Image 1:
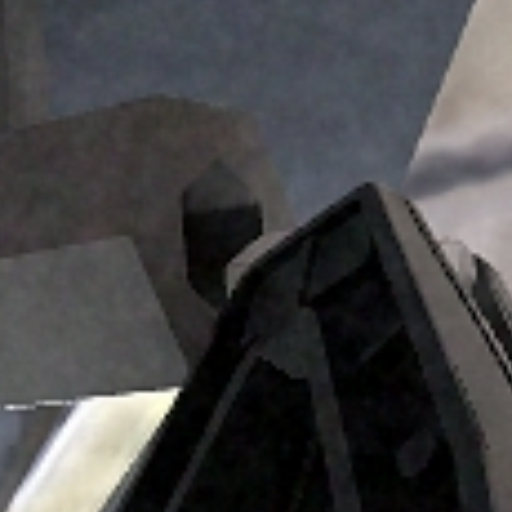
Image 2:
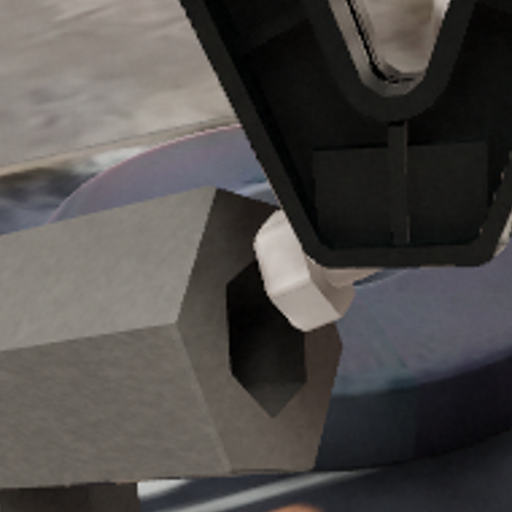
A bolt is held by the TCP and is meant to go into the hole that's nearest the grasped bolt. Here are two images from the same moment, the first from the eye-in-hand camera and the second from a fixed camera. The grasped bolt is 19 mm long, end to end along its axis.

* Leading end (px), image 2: (281, 276)
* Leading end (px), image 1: (262, 298)
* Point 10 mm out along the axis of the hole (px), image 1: (334, 222)
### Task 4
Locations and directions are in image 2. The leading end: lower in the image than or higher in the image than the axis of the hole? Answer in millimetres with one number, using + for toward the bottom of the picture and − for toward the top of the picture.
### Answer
-4.6
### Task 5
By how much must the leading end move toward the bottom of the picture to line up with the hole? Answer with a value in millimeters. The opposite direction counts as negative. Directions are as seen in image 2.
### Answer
4.6
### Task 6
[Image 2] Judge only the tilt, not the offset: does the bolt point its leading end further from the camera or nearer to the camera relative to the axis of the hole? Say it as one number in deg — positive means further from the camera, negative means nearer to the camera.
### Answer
-8
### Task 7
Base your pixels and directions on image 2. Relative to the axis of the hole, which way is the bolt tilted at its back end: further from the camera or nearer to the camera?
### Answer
Further
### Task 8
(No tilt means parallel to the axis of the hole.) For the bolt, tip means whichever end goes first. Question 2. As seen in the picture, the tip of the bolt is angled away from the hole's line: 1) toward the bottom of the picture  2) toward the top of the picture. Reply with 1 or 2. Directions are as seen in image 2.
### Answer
1
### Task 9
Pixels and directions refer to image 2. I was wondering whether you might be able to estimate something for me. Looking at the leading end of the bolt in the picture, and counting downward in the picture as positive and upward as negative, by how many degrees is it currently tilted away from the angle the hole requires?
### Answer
+12°
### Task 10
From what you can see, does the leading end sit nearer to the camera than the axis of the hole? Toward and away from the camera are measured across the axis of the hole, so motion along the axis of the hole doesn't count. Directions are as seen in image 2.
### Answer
Yes
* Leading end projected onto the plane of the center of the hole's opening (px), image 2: (241, 283)
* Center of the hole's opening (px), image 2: (268, 336)
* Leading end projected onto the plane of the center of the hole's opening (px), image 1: (221, 304)
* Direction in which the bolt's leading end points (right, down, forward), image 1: [-0.74, 0.10, 0.67]
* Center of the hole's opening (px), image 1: (225, 240)
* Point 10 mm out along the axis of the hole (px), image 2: (373, 321)
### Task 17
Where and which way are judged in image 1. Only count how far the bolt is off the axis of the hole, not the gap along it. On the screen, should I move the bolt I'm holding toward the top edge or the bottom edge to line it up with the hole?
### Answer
top
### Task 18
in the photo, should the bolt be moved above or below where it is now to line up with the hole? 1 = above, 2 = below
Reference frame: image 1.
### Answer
1
